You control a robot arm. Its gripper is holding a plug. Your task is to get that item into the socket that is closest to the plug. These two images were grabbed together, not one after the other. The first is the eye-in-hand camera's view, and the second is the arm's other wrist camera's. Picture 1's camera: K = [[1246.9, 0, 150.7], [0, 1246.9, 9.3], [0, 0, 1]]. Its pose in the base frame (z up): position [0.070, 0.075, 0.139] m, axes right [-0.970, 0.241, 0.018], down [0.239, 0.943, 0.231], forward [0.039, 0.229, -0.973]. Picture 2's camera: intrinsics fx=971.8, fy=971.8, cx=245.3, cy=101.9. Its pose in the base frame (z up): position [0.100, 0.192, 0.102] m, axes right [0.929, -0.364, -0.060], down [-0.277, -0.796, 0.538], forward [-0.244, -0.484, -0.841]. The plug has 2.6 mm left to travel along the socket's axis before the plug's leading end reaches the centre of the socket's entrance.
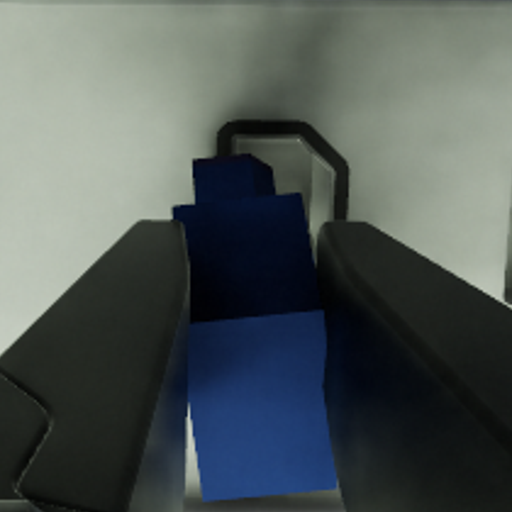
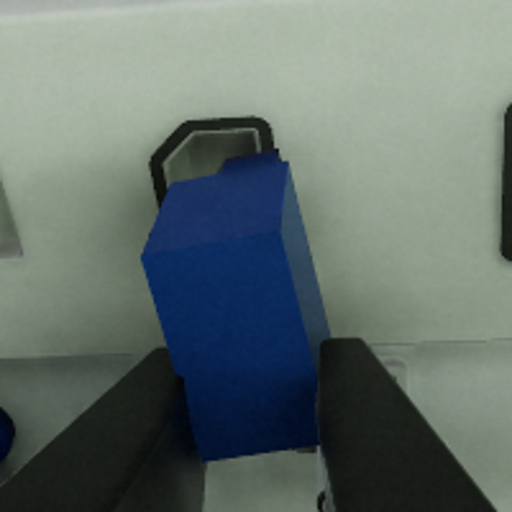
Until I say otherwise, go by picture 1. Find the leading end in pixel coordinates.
(238, 220)

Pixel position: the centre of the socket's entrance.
(278, 220)

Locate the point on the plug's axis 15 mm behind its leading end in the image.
(249, 320)

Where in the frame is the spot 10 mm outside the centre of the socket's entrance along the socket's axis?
(289, 260)

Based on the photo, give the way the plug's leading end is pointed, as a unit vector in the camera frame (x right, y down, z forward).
[-0.01, -0.47, 0.88]

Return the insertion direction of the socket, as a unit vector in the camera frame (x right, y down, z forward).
[-0.02, -0.23, 0.97]

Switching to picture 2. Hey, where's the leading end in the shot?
(260, 223)

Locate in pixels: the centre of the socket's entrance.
(221, 203)

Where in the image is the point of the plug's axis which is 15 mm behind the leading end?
(249, 288)

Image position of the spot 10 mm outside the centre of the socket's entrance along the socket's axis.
(213, 263)

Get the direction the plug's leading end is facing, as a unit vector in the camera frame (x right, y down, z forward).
[0.08, -0.30, 0.95]

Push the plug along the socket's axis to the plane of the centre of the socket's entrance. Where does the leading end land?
(261, 208)

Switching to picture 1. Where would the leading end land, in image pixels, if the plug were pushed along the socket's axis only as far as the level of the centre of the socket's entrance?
(236, 210)

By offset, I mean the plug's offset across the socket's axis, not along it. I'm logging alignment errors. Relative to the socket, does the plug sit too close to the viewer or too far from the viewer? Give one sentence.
It sits too close to the viewer.

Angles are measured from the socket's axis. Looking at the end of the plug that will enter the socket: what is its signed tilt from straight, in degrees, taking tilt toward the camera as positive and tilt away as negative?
14°

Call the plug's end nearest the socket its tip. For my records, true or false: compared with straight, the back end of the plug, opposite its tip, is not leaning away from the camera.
False

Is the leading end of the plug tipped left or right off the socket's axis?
Right

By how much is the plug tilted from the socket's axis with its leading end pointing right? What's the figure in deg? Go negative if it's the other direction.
4
